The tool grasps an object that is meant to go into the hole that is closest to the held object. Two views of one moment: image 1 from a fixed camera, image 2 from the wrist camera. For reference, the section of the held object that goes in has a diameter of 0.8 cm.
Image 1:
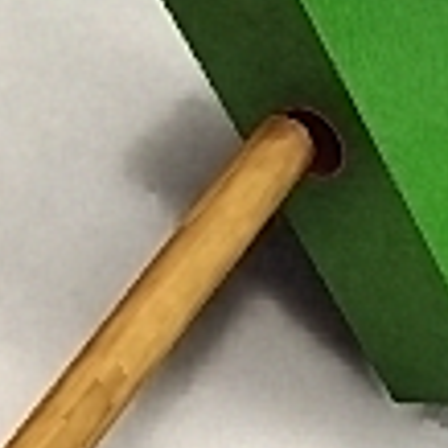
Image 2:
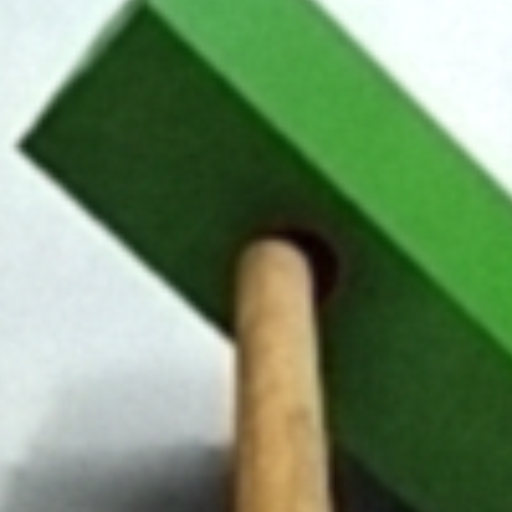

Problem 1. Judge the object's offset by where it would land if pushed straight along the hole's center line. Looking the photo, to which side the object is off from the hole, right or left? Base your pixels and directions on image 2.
Left
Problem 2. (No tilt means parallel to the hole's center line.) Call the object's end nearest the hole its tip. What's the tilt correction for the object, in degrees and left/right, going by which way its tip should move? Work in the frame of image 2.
7° right
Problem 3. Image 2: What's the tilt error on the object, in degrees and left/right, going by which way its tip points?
7° left
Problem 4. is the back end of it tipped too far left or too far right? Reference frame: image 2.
right
